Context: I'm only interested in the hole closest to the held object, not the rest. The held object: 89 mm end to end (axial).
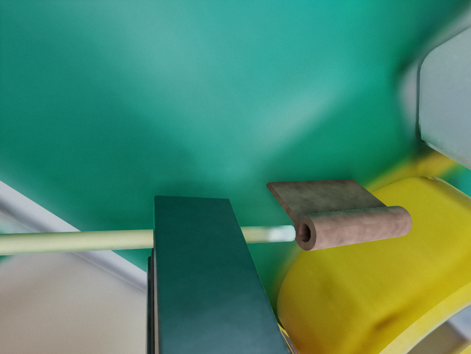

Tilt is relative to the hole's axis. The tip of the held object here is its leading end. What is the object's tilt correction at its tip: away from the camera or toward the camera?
The tip needs 5° away from the camera.
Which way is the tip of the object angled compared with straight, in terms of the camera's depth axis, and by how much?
Toward the camera, 5°
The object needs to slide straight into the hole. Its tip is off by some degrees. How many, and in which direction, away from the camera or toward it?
5 degrees, toward the camera.
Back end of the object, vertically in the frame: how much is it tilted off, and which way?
4°, up
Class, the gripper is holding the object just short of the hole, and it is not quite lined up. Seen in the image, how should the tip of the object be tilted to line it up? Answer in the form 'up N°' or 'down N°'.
up 4°
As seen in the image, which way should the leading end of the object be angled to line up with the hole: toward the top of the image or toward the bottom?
top
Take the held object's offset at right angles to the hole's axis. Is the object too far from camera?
Yes
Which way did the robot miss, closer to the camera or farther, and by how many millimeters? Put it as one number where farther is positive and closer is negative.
+5 mm
